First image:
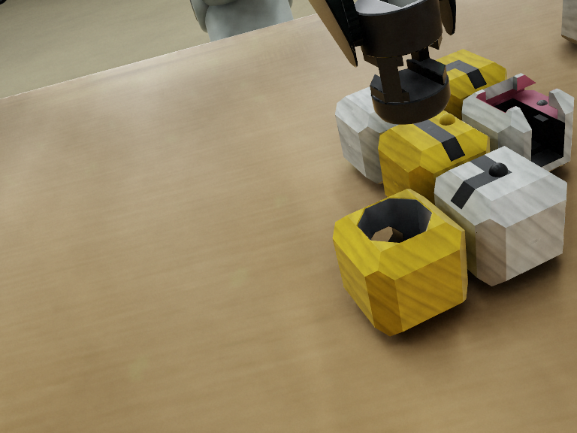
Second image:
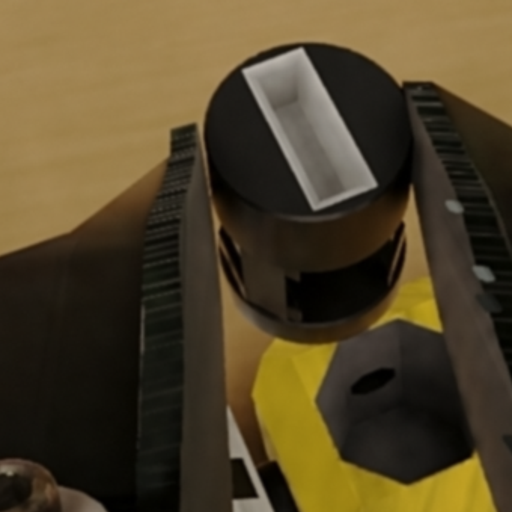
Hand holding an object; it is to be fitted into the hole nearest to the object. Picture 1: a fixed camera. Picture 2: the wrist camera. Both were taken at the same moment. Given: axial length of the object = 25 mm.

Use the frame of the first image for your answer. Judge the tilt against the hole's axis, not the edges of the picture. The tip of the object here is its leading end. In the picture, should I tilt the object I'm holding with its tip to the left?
Yes
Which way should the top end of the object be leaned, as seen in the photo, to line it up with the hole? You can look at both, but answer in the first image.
Right
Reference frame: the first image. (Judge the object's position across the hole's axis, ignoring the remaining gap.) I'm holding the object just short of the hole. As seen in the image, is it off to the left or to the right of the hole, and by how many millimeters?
To the right, 7.7 mm
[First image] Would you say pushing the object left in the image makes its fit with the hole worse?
No
